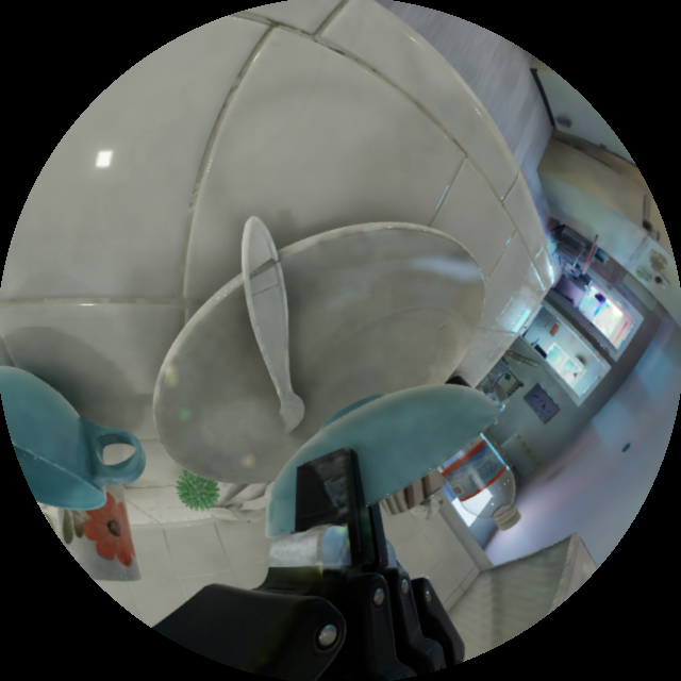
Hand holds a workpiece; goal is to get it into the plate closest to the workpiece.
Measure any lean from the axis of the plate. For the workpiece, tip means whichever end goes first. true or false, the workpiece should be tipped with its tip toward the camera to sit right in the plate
false
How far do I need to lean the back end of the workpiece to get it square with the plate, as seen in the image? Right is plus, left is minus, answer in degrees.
2°
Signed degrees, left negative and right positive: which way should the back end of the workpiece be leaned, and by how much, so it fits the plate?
+2°
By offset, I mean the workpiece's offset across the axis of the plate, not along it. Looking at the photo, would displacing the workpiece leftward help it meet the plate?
No
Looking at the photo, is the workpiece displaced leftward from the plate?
Yes
